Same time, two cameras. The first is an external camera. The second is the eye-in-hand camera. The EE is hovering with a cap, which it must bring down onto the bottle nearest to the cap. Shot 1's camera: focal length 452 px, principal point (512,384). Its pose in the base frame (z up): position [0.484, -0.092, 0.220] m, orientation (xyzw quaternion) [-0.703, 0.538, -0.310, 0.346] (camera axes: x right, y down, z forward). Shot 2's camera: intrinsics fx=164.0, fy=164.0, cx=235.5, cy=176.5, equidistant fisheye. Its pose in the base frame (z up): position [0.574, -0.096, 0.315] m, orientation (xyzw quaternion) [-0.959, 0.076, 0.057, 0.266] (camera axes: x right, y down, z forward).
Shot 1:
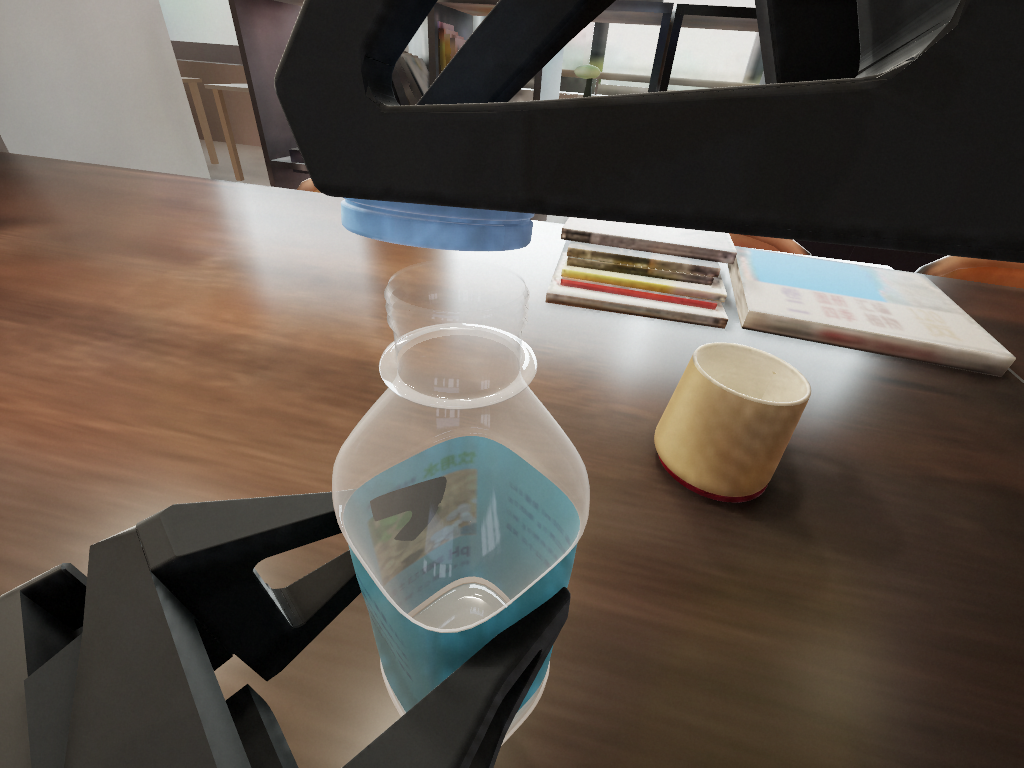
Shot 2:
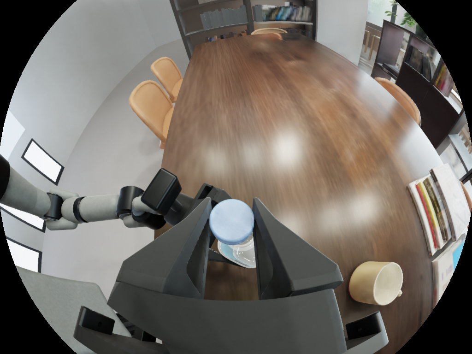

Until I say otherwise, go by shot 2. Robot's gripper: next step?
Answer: Swing the cap's upper end 9° left, pivoting on its bottom. Shift the cap 0.4 cm right and 0.2 cm down in the image. Then guide it straight on.
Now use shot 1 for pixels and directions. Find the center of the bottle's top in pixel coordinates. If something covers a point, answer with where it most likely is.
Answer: (458,285)
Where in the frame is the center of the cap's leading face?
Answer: (439,233)
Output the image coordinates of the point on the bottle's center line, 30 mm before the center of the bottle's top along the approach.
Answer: (458,94)
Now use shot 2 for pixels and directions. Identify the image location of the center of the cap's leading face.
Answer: (232,225)
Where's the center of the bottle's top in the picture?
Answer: (239,229)
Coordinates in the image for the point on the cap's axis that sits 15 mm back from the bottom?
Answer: (231,219)
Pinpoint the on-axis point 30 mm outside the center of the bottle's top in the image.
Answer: (233,220)
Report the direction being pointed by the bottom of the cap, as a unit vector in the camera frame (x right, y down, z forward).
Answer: [-0.01, 0.51, 0.86]
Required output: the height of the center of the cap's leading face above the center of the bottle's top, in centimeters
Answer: 1.0 cm
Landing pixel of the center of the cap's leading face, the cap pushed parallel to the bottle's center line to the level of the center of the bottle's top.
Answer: (234,228)
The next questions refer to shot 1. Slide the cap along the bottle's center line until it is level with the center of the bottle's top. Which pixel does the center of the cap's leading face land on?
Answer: (441,291)
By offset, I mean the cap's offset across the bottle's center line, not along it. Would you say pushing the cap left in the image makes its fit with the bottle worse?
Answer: Yes
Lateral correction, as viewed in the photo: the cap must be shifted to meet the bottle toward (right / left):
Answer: Right
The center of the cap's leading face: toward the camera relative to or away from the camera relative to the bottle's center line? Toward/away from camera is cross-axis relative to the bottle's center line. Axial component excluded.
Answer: toward
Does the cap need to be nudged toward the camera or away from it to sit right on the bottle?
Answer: Away from it
